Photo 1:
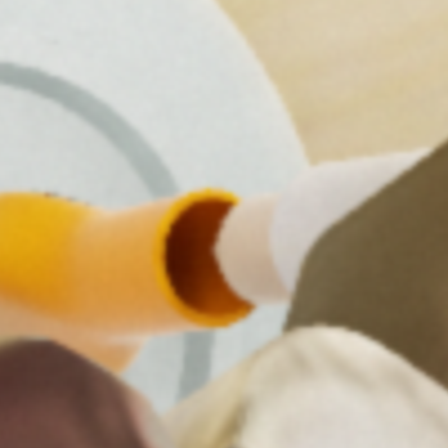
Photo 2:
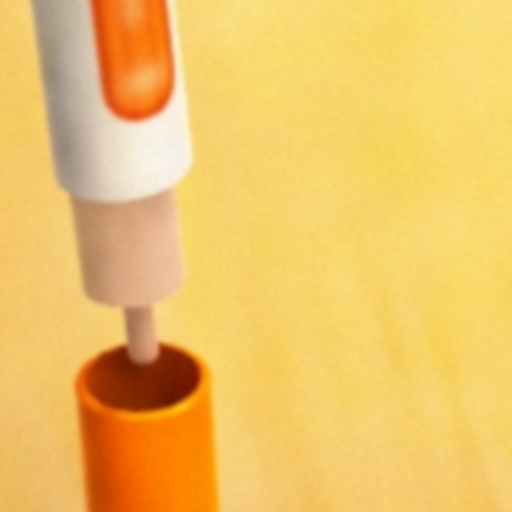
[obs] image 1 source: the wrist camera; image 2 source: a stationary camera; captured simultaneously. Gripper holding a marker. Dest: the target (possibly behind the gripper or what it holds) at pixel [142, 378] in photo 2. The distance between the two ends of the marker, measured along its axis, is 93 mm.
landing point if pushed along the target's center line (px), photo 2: [146, 377]
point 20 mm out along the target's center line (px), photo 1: [349, 231]
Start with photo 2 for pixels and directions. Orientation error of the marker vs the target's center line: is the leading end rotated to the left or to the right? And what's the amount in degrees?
right, 3 degrees
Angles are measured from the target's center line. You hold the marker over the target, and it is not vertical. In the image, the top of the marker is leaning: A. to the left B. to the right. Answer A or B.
A
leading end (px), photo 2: [145, 362]
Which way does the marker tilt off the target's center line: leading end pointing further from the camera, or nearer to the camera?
nearer
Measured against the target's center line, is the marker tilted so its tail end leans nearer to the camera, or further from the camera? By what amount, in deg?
further, 3 degrees
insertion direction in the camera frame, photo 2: [0.05, 0.83, 0.56]
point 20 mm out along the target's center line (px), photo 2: [126, 157]
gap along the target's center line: 1.4 mm
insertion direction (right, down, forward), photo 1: [-0.49, 0.31, 0.82]
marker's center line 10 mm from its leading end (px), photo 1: [282, 248]
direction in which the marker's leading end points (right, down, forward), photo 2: [0.11, 0.85, 0.52]
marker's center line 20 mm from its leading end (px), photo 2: [113, 135]
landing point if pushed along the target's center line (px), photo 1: [213, 253]
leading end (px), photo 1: [222, 252]
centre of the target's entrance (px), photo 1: [215, 257]
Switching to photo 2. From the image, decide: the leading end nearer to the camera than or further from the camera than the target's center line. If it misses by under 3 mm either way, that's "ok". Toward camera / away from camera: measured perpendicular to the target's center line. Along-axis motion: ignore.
ok
